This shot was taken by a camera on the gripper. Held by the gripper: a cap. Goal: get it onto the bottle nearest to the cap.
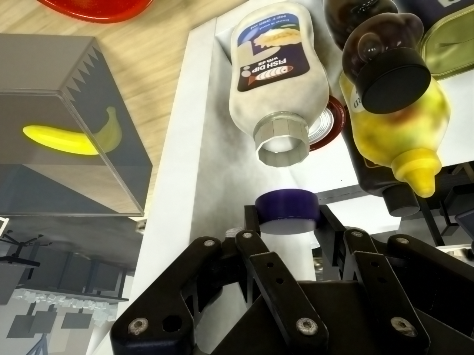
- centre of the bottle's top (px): (282, 153)
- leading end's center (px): (285, 200)
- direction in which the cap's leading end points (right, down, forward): [-0.01, -0.90, 0.44]
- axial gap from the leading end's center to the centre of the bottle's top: 30.1 mm
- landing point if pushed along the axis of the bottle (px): (281, 163)
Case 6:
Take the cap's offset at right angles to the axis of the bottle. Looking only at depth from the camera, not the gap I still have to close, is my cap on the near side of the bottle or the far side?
It's on the far side.
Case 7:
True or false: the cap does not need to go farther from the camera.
True
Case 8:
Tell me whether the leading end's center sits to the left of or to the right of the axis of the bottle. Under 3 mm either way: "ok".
ok
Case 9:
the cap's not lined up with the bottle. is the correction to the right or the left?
to the right
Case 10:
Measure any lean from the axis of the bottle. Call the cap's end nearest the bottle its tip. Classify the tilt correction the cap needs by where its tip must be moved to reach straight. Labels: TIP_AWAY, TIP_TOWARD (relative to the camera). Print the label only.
TIP_AWAY
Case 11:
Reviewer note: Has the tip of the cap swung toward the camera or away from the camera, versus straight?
The tip has swung 7° toward the camera.
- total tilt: 7°
